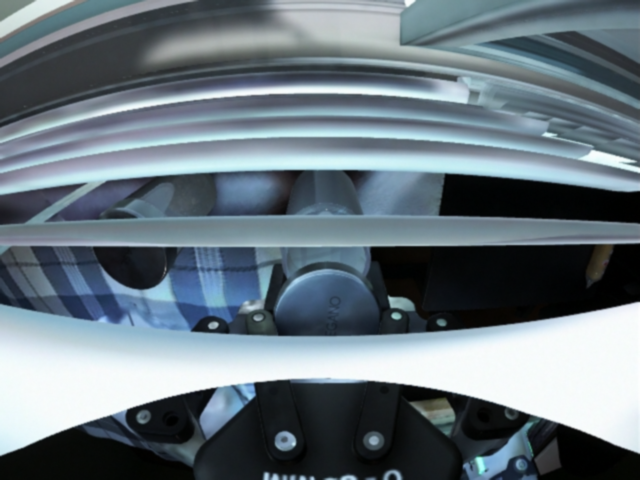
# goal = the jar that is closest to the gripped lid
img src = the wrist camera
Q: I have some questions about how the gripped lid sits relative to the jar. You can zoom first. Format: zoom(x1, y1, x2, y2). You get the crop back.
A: zoom(230, 180, 430, 380)
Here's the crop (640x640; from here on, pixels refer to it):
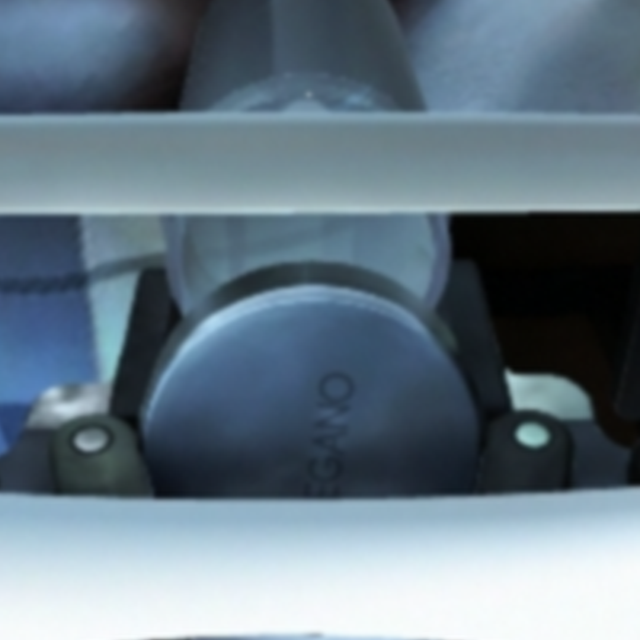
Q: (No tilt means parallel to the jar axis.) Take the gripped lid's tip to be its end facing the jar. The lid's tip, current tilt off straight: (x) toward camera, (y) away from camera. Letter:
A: y
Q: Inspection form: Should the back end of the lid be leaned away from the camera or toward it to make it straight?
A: The back end should be leaned 15.3° away from the camera.
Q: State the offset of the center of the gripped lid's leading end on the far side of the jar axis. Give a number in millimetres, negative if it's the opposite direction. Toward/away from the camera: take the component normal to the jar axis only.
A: 19
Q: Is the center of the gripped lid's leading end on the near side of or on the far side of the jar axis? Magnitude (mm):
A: 19 mm to the far side
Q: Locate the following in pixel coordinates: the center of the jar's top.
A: (308, 262)
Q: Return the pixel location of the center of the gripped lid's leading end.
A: (311, 413)
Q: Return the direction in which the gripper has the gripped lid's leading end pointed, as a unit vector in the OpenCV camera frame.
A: [0.00, -0.21, 0.98]
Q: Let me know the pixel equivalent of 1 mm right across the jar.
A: 7.5
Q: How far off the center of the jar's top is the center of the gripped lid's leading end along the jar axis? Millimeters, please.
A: 8 mm
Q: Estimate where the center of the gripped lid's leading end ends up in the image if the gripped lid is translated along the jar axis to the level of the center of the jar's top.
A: (309, 378)
